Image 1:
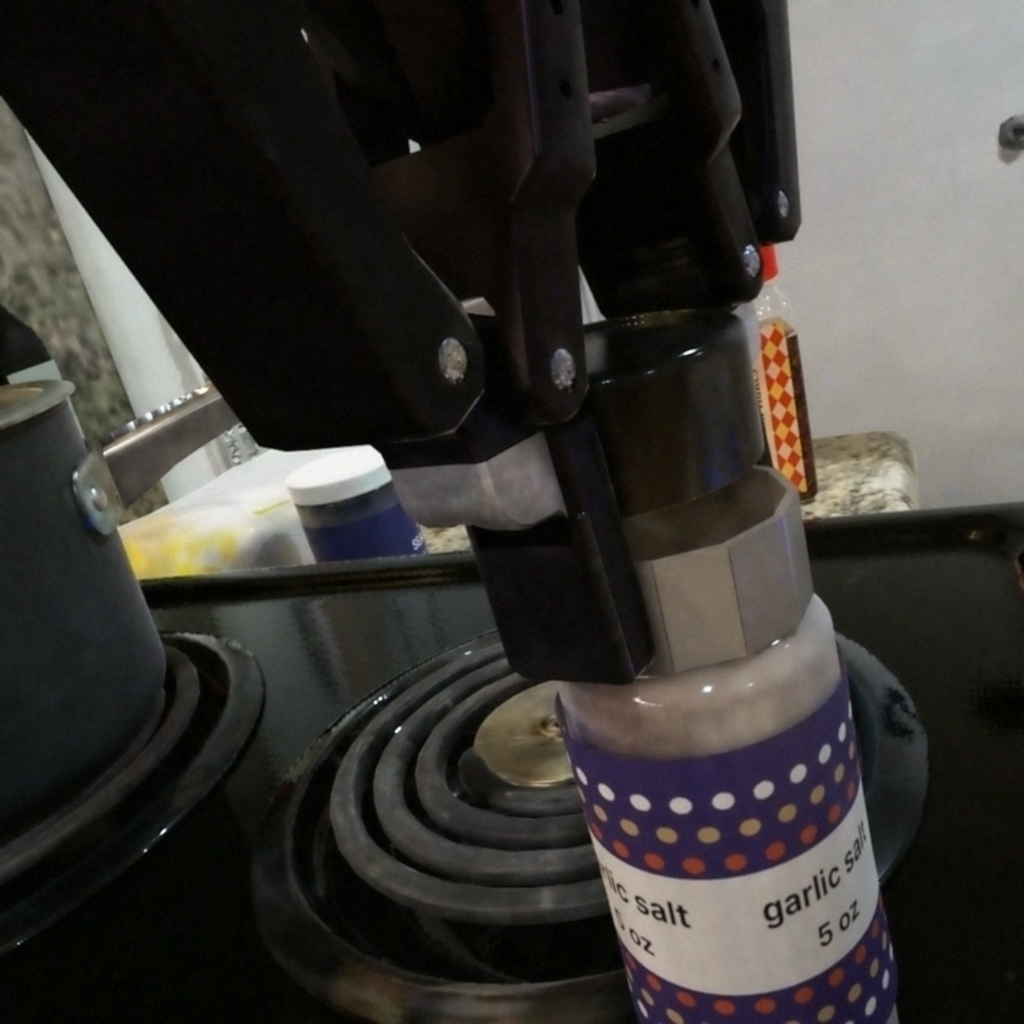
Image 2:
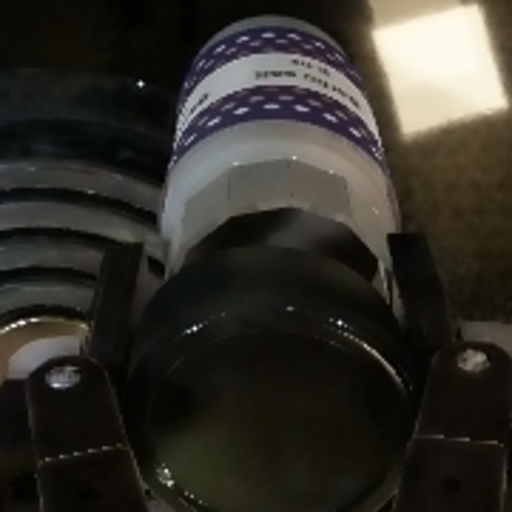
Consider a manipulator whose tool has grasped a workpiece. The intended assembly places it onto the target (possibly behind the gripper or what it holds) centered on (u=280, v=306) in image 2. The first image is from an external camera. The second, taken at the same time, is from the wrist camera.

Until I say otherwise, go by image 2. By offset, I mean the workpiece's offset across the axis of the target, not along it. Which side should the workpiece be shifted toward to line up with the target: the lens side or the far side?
the lens side

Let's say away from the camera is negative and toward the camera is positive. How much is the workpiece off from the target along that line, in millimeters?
-8.1 mm

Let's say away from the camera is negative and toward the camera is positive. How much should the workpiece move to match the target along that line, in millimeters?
+8.1 mm

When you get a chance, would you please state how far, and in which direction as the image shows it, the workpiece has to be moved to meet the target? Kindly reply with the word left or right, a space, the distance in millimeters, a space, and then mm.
right 2.4 mm

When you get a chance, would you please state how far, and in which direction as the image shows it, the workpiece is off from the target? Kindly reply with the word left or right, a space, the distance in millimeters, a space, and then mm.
left 2.4 mm
